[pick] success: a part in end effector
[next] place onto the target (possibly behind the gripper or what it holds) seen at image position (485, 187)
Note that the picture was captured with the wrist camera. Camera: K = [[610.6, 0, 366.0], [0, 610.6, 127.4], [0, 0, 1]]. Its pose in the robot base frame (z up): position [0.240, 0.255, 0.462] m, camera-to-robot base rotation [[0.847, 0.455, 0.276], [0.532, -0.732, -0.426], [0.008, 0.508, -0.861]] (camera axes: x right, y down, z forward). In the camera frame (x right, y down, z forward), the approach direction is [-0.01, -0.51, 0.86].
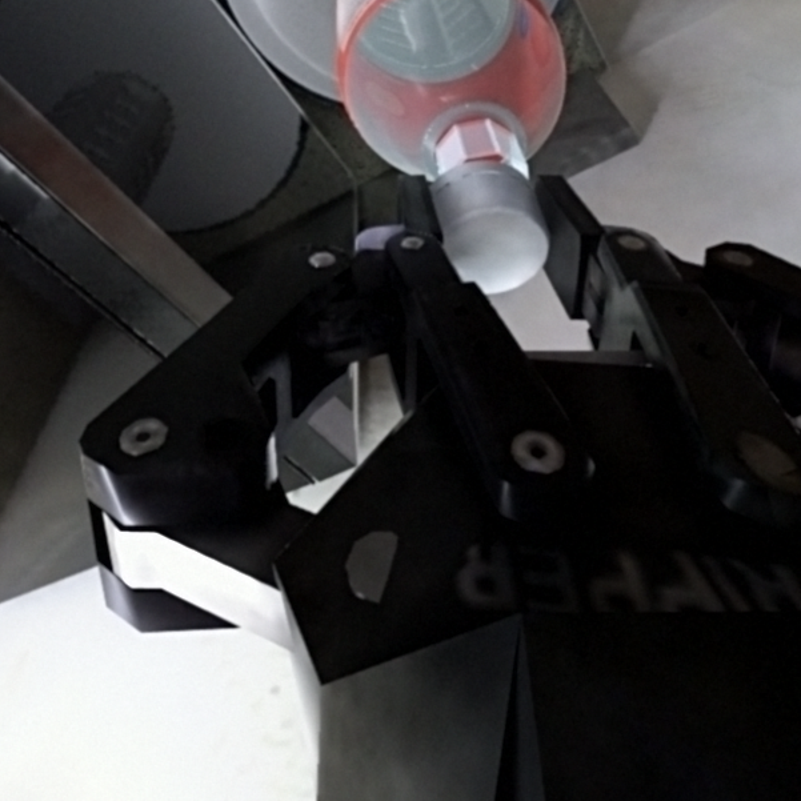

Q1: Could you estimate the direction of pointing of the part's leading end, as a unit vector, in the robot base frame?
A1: [-0.03, 0.03, -1.00]
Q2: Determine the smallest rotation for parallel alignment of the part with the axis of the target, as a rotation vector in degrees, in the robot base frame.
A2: [-2, -2, 0]
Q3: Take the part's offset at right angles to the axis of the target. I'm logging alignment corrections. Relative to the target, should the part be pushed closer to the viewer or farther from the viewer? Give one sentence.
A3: It should be pushed closer to the viewer.
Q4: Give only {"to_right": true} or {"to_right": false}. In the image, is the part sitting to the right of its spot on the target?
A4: {"to_right": false}
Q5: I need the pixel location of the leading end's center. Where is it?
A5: [477, 204]
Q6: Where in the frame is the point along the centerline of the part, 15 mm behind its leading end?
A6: [487, 241]
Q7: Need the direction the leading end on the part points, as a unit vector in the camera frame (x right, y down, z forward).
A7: [-0.02, -0.54, 0.84]
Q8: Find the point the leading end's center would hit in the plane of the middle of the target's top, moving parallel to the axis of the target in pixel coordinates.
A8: [475, 196]
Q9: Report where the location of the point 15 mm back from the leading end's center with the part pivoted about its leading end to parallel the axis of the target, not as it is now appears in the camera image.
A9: [487, 239]
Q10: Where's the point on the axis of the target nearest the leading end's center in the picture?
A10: [487, 195]
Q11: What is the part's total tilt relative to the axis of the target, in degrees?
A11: 3
